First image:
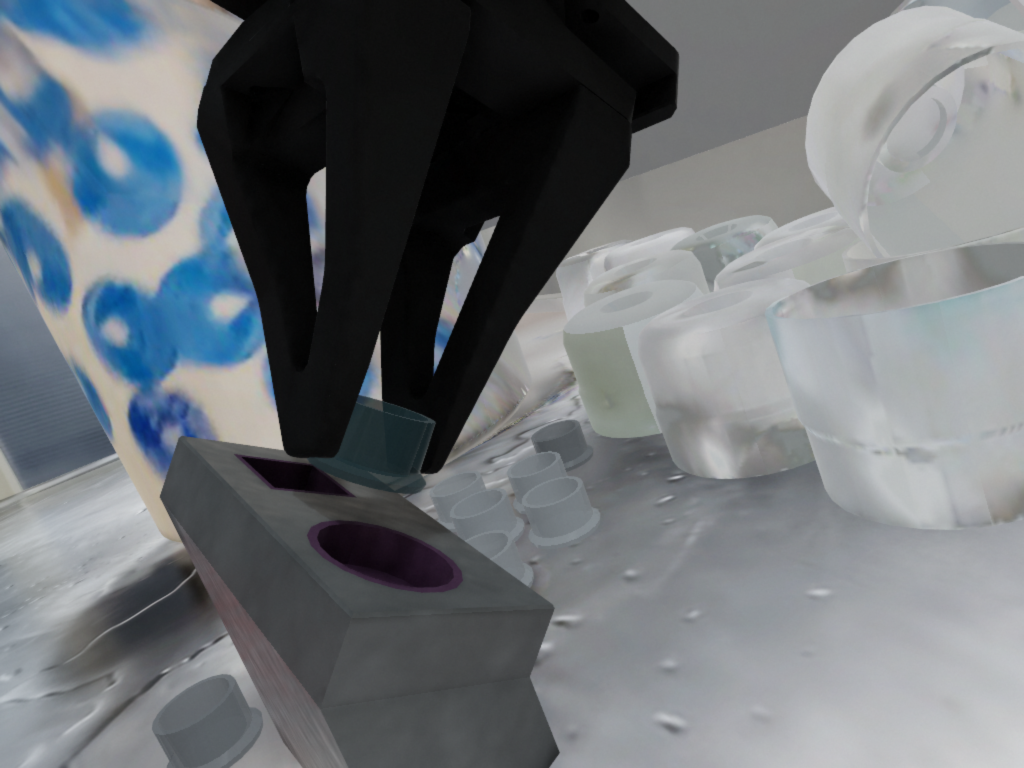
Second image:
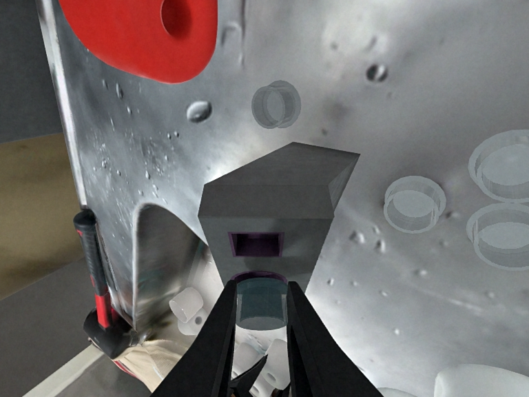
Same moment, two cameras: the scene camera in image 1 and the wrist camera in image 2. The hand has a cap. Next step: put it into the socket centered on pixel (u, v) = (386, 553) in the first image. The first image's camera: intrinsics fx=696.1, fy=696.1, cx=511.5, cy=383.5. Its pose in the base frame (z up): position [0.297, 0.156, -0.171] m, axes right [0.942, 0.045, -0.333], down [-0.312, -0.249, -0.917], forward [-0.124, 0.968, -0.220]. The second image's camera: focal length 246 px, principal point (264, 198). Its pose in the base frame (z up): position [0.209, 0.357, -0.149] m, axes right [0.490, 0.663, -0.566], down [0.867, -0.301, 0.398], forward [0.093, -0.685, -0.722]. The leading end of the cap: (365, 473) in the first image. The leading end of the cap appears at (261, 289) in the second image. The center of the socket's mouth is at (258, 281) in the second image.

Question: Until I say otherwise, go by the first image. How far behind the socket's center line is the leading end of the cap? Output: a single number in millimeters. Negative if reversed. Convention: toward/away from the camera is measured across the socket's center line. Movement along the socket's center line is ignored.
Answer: 13
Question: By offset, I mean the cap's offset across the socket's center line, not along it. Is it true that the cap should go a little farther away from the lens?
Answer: No
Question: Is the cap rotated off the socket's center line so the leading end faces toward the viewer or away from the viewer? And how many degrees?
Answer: Toward, 3°
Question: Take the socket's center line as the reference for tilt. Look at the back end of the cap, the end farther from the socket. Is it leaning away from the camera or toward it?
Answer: Away
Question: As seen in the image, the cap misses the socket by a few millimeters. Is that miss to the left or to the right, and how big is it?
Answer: To the left, 8 mm
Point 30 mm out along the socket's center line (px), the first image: (444, 388)
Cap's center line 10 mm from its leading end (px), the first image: (381, 422)
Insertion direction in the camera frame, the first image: [-0.33, 0.94, 0.06]
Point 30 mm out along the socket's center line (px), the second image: (257, 355)
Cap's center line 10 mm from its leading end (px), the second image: (261, 315)
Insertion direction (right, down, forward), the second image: [0.00, -0.78, 0.63]
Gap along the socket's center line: 9 mm
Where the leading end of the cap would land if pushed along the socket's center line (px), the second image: (262, 268)
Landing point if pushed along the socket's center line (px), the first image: (350, 516)
